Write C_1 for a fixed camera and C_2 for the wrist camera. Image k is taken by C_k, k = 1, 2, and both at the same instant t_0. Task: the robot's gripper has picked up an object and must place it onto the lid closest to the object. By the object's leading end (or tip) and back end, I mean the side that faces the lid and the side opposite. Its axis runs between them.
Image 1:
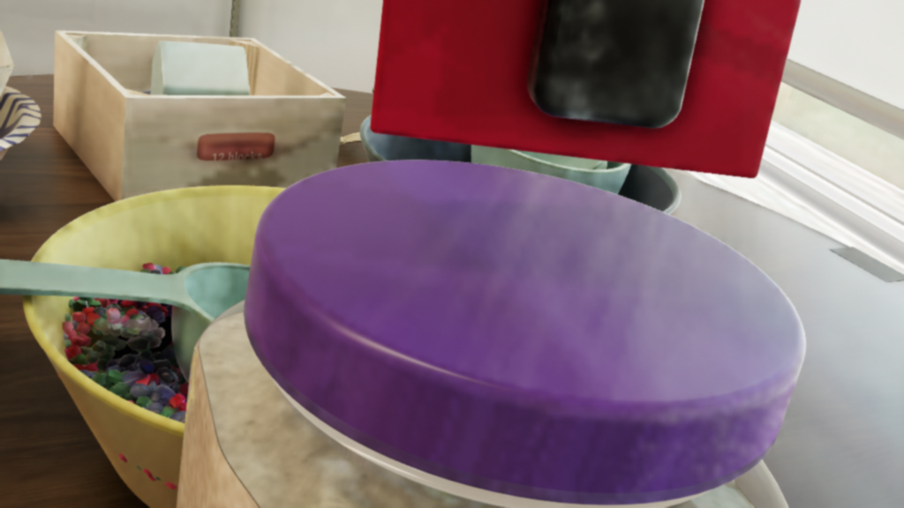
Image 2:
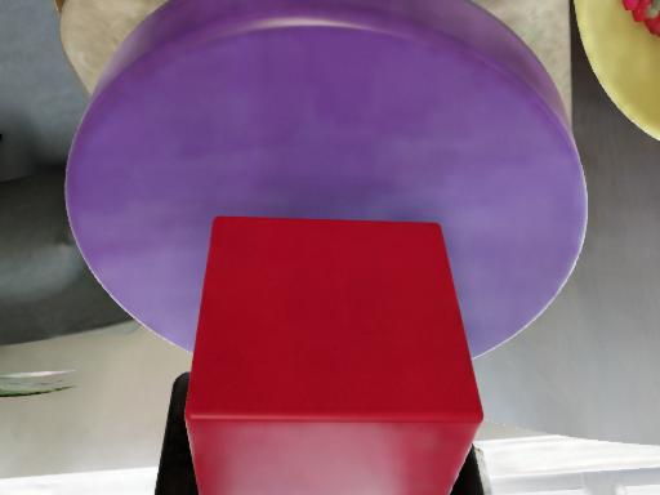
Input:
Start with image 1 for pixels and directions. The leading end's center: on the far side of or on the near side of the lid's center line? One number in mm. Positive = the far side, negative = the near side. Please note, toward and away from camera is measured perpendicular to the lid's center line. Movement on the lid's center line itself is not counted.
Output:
-0.8

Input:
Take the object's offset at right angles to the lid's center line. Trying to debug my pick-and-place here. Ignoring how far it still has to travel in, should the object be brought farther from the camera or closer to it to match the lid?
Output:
Farther

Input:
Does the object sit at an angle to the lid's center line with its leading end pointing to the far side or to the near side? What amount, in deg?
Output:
Near side, 3.2°

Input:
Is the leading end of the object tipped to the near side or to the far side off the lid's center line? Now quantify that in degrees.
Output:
Near side, 3.2°

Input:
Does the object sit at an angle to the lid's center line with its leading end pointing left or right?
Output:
Right

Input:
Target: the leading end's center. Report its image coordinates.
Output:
(554, 134)

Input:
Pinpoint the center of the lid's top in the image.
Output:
(534, 254)

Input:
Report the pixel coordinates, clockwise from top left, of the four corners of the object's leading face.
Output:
(376, 95), (704, 135), (758, 180), (369, 133)

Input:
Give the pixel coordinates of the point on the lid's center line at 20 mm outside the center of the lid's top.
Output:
(561, 145)

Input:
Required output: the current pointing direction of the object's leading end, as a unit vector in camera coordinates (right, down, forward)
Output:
[-0.13, 0.93, 0.35]

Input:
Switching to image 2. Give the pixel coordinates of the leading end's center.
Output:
(316, 354)

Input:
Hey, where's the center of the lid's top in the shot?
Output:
(324, 258)

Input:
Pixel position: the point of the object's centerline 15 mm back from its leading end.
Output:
(318, 441)

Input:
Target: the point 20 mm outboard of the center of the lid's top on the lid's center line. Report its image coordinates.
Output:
(319, 350)

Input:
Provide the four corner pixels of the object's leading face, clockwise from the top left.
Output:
(212, 212), (441, 218), (383, 445), (233, 445)

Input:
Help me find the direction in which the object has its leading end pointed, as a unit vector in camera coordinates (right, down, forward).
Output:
[-0.03, -0.71, 0.71]

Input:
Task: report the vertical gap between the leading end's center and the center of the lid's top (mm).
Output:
21.7 mm

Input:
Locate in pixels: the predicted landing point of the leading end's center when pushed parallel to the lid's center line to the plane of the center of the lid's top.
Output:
(322, 252)

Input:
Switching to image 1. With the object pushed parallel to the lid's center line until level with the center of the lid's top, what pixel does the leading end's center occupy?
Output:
(525, 253)
